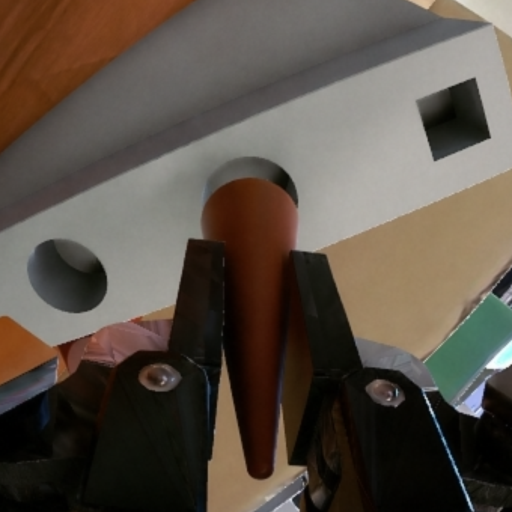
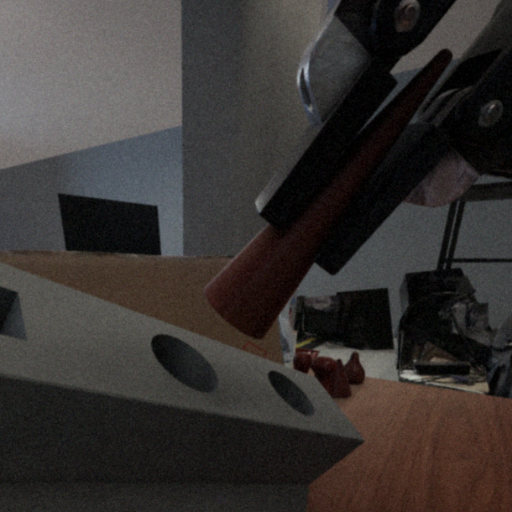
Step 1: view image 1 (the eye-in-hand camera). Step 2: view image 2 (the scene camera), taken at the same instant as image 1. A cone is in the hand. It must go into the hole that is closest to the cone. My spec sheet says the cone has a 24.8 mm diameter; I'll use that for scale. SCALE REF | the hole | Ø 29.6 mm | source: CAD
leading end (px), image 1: (250, 224)
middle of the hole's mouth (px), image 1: (249, 202)
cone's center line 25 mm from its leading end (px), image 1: (252, 273)
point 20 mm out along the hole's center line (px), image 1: (250, 231)
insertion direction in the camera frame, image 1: [-0.05, -0.37, 0.93]
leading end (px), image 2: (234, 312)
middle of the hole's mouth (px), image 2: (186, 362)
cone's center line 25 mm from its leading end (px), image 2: (289, 246)
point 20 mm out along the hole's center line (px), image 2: (219, 320)
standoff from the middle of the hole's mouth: 27 mm
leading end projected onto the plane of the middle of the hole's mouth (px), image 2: (187, 370)
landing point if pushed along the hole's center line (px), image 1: (248, 186)

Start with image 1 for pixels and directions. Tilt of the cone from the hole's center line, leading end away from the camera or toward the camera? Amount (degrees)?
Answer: away, 1°

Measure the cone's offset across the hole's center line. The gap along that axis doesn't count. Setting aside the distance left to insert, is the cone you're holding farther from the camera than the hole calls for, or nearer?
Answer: Nearer

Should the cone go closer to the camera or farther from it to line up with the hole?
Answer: Farther

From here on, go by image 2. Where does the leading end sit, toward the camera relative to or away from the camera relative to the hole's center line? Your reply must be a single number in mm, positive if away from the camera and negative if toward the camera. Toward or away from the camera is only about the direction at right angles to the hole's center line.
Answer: -5

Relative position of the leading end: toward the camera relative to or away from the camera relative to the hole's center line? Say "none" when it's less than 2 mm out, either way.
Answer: toward
